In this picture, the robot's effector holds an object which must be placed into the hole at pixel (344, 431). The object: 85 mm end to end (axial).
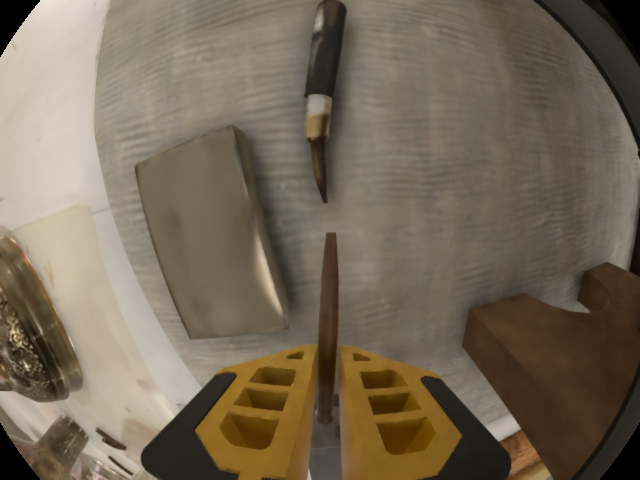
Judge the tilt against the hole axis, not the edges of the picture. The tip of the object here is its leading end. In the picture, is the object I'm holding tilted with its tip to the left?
Yes
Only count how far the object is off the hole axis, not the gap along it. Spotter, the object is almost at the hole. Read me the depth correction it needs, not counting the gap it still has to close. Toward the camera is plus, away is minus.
-3.8 mm
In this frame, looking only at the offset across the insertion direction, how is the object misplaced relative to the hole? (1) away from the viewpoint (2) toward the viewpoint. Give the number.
2
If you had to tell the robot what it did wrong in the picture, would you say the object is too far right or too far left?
I'd say it's too far left.
